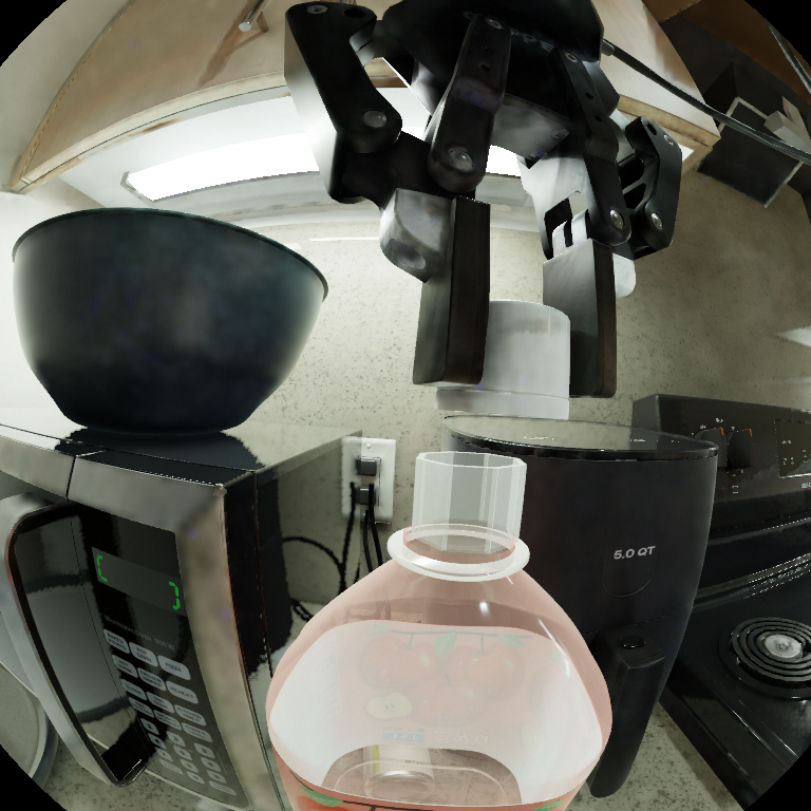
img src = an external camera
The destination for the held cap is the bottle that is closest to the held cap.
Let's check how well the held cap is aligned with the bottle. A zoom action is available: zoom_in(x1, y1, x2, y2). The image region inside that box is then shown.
zoom_in(360, 260, 640, 540)
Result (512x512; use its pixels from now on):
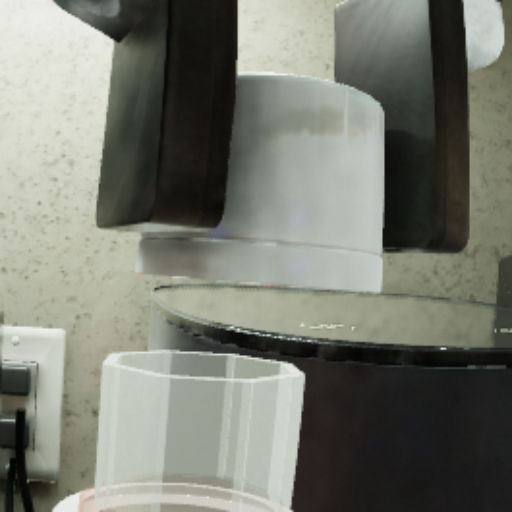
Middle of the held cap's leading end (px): [258, 284]
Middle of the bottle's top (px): [203, 364]
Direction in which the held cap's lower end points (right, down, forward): [-0.08, 1.00, 0.01]
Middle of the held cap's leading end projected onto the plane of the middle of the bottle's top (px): [253, 363]
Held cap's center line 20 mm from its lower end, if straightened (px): [264, 126]

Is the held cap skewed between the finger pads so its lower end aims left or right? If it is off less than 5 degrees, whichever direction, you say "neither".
neither

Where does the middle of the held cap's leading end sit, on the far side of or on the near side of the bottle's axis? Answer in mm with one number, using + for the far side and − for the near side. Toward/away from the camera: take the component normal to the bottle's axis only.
3

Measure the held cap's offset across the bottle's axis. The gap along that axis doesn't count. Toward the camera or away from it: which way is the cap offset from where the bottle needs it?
Away

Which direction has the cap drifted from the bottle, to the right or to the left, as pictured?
It has drifted to the right.

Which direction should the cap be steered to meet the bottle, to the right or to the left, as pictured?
It should be steered to the left.

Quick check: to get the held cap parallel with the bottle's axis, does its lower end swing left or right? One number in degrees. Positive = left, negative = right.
-1
